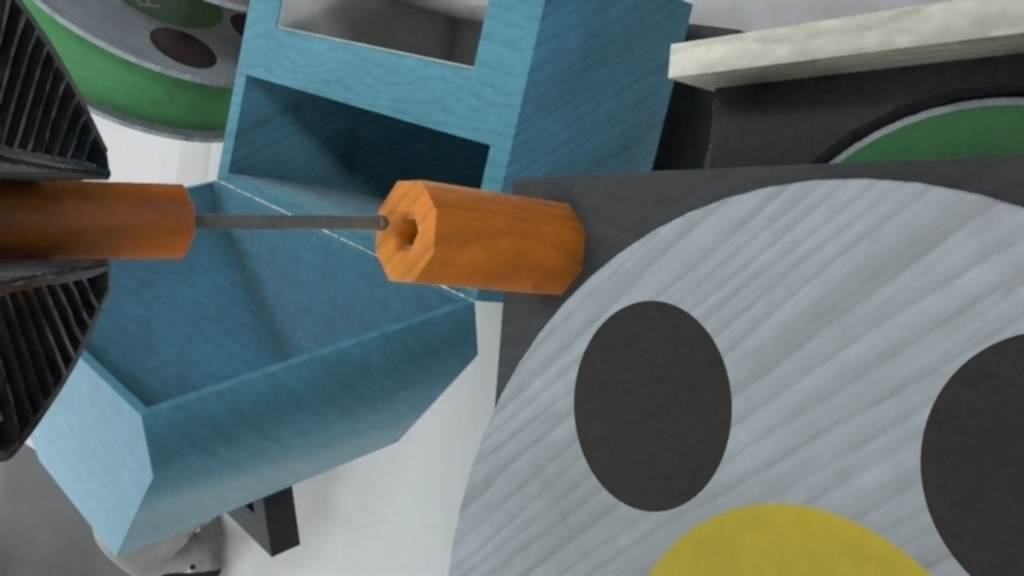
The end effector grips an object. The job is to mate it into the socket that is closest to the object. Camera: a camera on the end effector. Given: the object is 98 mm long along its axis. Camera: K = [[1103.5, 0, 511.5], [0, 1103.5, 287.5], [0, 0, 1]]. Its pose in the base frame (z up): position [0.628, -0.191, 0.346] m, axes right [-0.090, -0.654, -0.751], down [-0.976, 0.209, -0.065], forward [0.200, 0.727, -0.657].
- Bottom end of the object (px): (387, 222)
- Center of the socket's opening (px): (404, 231)
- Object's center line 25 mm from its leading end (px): (287, 222)
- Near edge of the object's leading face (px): (392, 223)
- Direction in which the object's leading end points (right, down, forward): [0.75, -0.03, 0.66]
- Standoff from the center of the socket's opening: 0.9 mm

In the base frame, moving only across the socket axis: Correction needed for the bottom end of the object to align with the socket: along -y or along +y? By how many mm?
4.7 mm -y

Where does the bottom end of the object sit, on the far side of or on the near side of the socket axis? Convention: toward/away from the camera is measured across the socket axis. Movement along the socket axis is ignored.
Far side

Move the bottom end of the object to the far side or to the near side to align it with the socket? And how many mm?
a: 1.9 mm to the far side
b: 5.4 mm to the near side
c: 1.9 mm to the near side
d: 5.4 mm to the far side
b

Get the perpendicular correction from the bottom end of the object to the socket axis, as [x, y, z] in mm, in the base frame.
[-3.0, -4.7, 0.0]

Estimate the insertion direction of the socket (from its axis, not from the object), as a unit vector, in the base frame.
[0.00, 0.00, -1.00]

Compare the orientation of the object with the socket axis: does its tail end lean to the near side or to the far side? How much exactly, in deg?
1 degree to the near side

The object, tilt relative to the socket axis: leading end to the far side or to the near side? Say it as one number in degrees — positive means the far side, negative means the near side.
1

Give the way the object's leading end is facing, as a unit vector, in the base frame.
[0.10, -0.02, -1.00]

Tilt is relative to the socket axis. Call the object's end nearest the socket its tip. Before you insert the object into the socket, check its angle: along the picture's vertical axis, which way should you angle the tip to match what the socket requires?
Down

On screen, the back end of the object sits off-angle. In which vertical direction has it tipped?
Down
